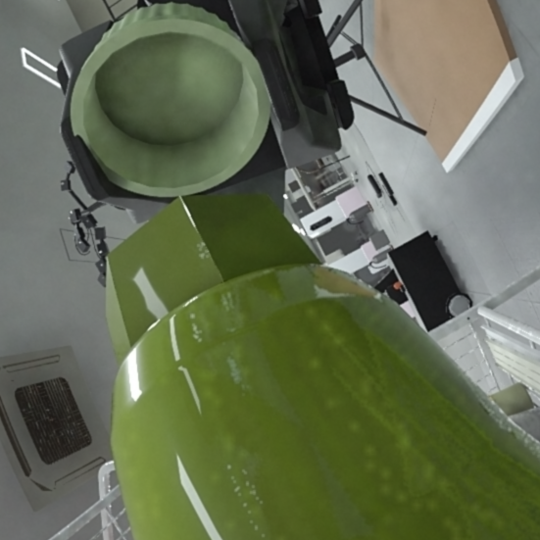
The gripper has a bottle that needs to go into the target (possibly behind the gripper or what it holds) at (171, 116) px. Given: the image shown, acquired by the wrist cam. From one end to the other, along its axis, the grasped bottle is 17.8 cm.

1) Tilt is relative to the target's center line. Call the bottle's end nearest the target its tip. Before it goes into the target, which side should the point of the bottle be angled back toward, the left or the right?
It should be angled back toward the right.
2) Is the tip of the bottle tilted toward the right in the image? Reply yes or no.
no
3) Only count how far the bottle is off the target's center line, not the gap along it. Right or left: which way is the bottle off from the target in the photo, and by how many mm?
Right, 1.7 mm
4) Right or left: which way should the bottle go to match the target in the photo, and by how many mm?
Left, 1.7 mm
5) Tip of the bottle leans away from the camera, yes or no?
Yes
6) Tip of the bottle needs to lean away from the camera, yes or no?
No
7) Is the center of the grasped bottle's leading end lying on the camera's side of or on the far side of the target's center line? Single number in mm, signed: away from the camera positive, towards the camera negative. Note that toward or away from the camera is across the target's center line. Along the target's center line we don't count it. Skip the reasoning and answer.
9.2
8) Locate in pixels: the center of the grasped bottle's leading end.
[204, 277]
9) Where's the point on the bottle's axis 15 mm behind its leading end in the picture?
[254, 375]
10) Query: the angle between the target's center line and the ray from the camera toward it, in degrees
28°
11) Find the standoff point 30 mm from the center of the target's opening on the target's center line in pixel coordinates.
[186, 256]
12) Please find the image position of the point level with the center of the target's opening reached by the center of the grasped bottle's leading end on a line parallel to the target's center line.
[187, 163]
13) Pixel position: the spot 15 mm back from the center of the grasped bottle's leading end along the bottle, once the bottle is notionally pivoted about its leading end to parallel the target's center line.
[224, 386]
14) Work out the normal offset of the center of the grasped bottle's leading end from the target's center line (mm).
9.4 mm
